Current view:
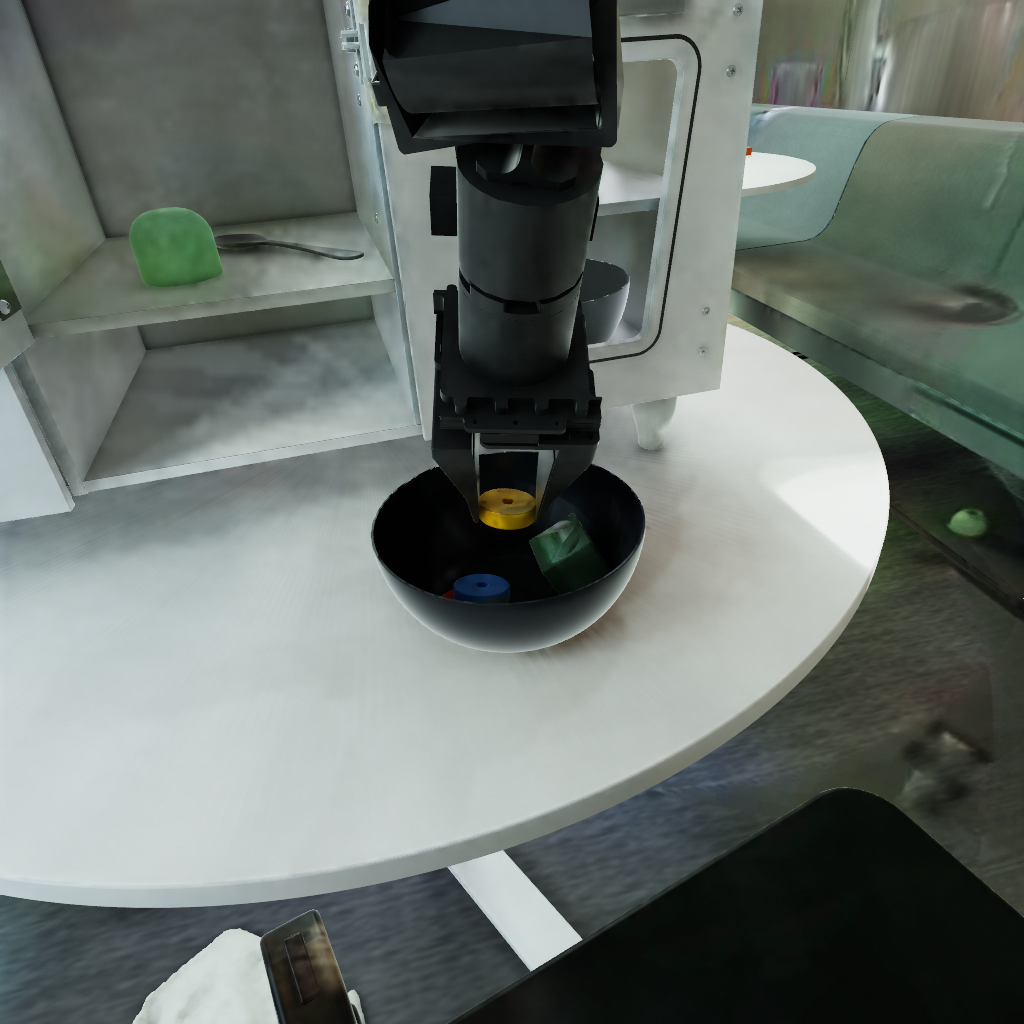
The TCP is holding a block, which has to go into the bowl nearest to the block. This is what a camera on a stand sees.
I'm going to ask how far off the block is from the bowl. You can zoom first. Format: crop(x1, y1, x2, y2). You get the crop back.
crop(300, 240, 860, 800)
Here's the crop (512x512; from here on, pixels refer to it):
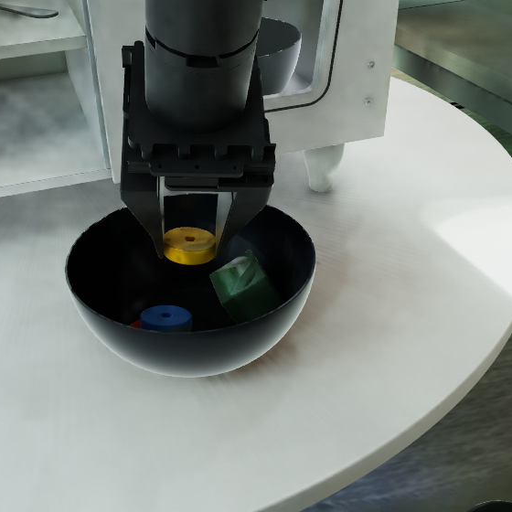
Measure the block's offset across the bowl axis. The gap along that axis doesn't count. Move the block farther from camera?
Yes
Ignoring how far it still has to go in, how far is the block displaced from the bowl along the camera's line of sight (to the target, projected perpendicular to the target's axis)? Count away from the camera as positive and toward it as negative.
-8.3 mm
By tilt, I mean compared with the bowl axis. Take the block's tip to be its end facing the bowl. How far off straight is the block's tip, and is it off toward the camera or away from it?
4°, toward the camera
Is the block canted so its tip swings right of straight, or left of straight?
Left
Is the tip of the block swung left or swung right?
It's swung left.
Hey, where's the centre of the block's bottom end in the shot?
(188,252)
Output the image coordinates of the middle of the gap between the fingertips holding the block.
(188,250)
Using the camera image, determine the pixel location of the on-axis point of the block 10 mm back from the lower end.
(189,239)
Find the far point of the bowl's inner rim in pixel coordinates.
(185,194)
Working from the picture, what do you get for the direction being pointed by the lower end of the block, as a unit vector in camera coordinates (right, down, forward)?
[-0.07, 0.88, 0.48]
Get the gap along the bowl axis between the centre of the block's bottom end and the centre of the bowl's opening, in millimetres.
5.3 mm
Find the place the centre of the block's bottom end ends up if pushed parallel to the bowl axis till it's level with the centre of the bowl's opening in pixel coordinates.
(189,258)
